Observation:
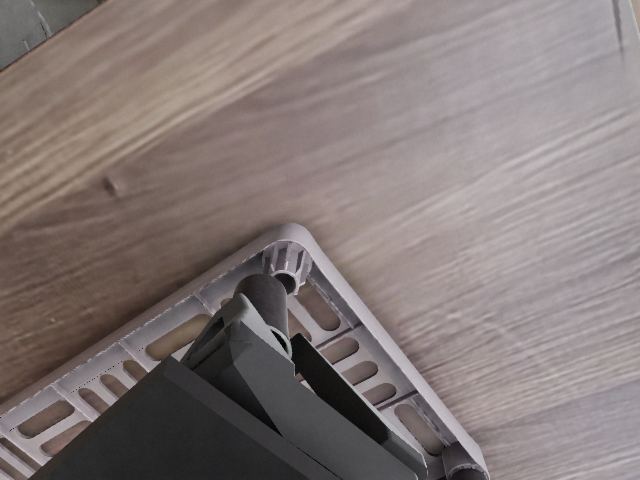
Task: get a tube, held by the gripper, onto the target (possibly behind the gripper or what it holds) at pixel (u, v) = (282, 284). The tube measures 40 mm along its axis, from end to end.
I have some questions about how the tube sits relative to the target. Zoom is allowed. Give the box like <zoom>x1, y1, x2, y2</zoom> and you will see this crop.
<zoom>190, 230, 310, 350</zoom>
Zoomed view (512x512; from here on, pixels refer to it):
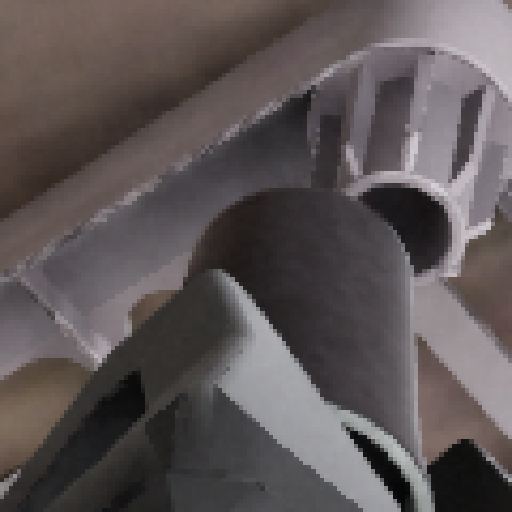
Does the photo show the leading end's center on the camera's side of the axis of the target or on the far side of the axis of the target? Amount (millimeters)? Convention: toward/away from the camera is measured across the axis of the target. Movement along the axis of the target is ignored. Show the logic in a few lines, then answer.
Leading end at (301, 274), target at (396, 234)
Gap along the axis ≈ 4.9 mm
Pushed straight on, it lands at (308, 248)
Its miss has a component of 34.4 px away from the camera
Scale that way ≈ 8.19 px/mm
Offset = 34.4 / 8.19 = 4.2 mm
Final answer: far side, 4.2 mm
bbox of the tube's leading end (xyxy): [190, 179, 411, 365]
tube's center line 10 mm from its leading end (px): (295, 330)
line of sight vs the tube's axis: 33°
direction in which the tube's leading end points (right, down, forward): [-0.04, -0.46, 0.89]
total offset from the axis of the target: 9.4 mm
